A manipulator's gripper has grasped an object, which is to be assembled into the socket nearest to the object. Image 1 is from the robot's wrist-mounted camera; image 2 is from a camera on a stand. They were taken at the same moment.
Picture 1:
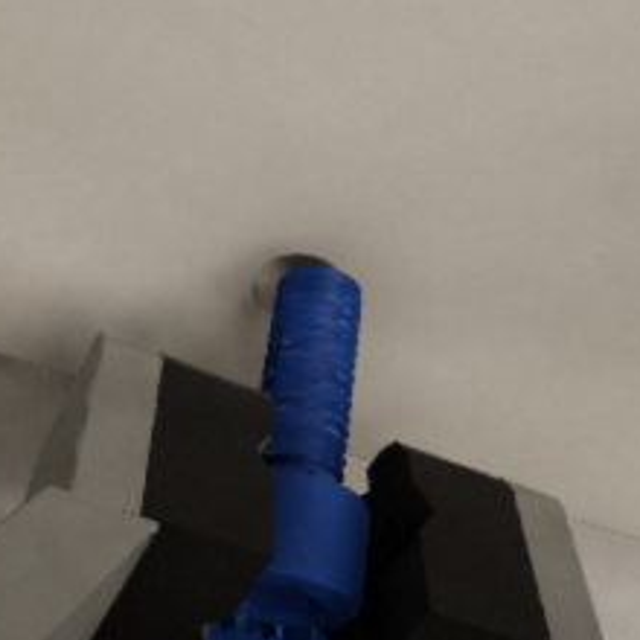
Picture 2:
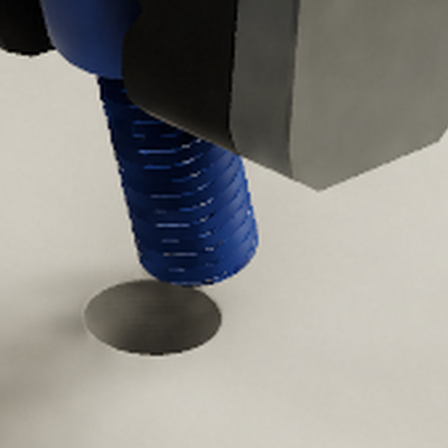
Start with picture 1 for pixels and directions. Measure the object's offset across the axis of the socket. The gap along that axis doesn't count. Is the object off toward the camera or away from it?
toward

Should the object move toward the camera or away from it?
away

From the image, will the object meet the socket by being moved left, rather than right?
Yes

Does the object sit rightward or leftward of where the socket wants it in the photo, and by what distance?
Rightward, 2.2 mm

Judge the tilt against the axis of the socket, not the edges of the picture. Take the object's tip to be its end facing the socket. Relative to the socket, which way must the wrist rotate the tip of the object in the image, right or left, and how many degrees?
Left, 9 degrees

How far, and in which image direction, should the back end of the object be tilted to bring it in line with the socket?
9° to the right

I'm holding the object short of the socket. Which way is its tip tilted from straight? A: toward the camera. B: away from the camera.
A

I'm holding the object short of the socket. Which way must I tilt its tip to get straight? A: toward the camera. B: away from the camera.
B

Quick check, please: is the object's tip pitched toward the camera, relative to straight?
Yes
